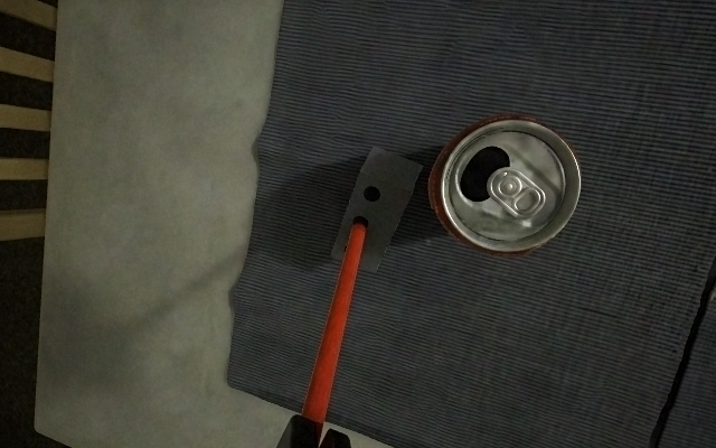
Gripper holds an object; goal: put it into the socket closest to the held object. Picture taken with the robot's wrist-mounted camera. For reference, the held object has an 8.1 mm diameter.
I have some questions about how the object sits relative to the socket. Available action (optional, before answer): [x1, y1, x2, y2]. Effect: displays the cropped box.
[300, 180, 420, 300]
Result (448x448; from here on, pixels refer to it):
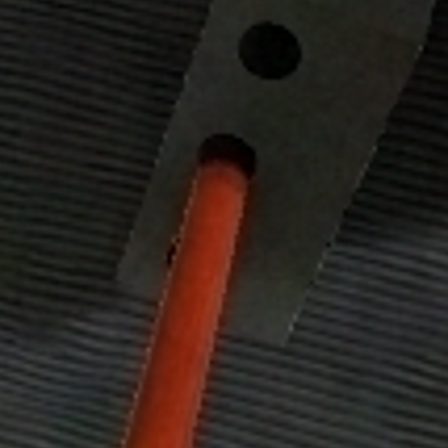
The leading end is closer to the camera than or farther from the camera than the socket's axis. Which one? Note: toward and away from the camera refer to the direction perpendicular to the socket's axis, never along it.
closer
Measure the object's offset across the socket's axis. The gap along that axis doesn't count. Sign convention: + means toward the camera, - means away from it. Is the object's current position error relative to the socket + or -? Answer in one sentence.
The error is +.
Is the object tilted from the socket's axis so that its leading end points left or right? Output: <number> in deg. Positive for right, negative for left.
-5
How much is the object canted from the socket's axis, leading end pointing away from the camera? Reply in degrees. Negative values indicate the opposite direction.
-1
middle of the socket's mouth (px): (227, 159)
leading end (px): (222, 179)
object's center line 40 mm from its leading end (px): (178, 355)
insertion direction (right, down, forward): [0.22, -0.53, 0.82]
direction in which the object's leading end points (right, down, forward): [0.14, -0.57, 0.81]
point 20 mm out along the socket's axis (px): (197, 229)
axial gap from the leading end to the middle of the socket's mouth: 9.6 mm
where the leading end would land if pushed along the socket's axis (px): (235, 147)
